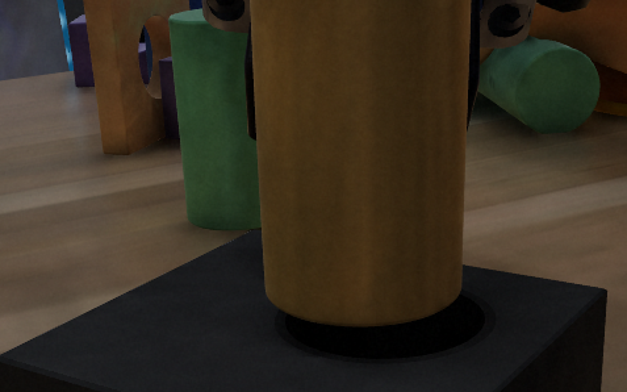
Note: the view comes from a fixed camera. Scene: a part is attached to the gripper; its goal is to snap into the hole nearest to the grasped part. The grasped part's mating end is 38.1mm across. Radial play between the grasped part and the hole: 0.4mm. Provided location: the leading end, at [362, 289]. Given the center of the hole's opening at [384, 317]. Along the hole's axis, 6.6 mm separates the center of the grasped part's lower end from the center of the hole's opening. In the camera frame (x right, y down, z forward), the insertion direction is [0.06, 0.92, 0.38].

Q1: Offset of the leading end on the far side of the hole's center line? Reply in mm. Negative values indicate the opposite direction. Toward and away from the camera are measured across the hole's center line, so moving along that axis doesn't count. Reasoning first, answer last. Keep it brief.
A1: Leading end at [362, 289], hole at [384, 317]
Gap along the axis ≈ 6.6 mm
Pushed straight in, it lands at [363, 320]
Its miss has a component of 2.9 px nearer to the camera
Scale that way ≈ 1.98 px/mm
Offset = 2.9 / 1.98 = 1.5 mm
Final answer: -1.5

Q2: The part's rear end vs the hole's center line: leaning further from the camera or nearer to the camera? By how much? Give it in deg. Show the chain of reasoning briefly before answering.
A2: If it were straight, the part would be seen about 69° from end-on
It's seen about 68° from end-on
Its rear end leans 69 - 68 = 1° nearer to the camera, so its leading end points further from the camera
Final answer: 1° nearer
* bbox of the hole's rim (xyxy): [285, 282, 484, 358]
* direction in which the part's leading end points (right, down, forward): [0.05, 0.92, 0.40]
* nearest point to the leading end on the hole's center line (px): [383, 285]
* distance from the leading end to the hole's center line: 4.3 mm
